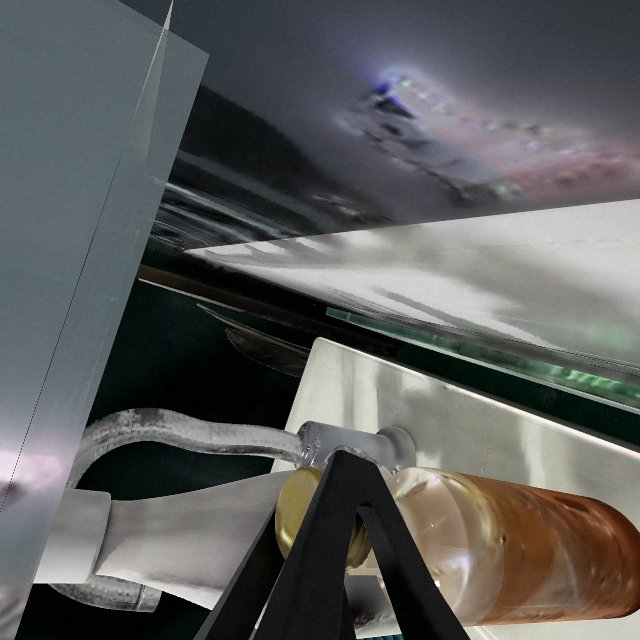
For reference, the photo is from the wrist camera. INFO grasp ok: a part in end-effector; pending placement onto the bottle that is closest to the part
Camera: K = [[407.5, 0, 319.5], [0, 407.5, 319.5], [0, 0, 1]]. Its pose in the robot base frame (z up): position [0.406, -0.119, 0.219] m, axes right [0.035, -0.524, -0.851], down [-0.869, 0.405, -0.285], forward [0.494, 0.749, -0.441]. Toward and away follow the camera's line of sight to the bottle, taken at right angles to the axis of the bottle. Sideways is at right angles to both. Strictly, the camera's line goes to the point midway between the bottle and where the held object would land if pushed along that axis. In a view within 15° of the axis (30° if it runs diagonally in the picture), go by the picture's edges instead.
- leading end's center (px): (346, 519)
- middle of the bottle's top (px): (351, 535)
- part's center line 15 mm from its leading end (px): (304, 515)
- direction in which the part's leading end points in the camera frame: [0.81, 0.31, 0.50]
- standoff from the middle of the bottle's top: 5.5 mm
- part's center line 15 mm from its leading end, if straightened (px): (302, 515)
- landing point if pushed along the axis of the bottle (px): (361, 520)
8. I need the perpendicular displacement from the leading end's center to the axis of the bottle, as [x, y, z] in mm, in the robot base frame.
[-3.8, 5.2, 0.0]
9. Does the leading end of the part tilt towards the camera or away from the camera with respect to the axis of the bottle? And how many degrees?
away, 4°
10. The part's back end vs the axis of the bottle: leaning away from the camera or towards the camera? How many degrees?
towards, 4°
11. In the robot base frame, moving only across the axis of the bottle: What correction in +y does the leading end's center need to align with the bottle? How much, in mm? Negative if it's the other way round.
5.2
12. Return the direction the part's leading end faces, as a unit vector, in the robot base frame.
[0.01, 0.08, -1.00]
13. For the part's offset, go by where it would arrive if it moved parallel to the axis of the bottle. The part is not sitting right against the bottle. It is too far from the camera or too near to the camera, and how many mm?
Too near to the camera, by 5.0 mm.
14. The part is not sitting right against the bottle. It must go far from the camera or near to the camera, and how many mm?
Far from the camera, by 5.0 mm.
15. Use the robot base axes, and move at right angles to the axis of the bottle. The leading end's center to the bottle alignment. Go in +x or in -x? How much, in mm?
-x, 3.8 mm
